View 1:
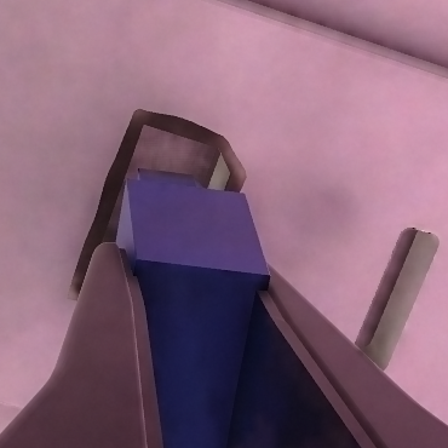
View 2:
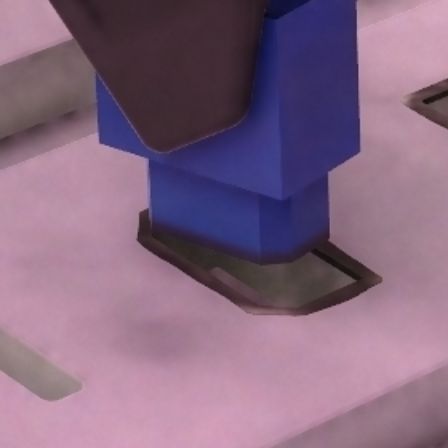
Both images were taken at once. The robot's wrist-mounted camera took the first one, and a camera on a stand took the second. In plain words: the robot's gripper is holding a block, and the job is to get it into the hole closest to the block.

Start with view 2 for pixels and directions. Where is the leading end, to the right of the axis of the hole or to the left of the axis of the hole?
left

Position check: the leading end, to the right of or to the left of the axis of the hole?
left

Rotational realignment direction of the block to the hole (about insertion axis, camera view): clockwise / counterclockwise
clockwise

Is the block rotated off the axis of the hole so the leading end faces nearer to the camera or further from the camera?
nearer

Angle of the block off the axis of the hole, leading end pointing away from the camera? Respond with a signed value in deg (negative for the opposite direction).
-4

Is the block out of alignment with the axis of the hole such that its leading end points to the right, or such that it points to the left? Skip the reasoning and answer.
right

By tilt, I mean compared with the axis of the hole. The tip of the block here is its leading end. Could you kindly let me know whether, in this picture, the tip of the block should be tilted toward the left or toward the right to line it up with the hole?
The tip should be tilted toward the left.

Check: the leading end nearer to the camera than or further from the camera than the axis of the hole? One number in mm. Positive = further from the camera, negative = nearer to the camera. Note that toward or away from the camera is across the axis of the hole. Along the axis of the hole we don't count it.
0.8

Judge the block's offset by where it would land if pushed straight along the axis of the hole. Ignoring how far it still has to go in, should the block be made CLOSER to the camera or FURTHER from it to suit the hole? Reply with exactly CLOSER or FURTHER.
CLOSER
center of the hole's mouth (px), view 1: (161, 222)
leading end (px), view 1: (162, 243)
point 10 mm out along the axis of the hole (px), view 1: (171, 253)
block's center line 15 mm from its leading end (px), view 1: (173, 310)
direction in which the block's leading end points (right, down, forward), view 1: [-0.05, -0.40, 0.92]
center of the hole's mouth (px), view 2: (248, 252)
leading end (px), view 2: (232, 231)
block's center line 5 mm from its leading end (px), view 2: (230, 183)
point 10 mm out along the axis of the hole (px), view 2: (254, 158)
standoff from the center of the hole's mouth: 1.6 mm
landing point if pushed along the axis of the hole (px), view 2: (231, 246)
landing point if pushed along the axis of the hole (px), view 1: (160, 238)

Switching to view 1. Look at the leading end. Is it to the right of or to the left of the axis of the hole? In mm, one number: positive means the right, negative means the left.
-0.5
